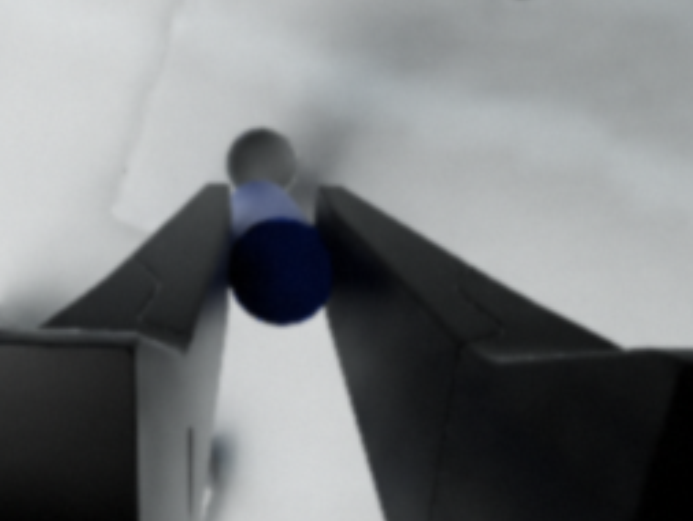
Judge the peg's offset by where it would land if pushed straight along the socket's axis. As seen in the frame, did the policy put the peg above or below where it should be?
Below

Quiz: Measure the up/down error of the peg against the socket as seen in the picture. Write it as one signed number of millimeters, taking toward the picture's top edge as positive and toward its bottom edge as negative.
-11.7 mm

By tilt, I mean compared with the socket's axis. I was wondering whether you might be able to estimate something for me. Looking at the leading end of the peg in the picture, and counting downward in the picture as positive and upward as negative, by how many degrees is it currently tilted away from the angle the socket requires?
-2.9°

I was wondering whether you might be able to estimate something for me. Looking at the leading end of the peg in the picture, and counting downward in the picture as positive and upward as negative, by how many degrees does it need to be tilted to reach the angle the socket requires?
+2.9°

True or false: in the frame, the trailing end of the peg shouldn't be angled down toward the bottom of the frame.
True

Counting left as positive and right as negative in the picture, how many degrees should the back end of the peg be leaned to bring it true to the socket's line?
6.1°
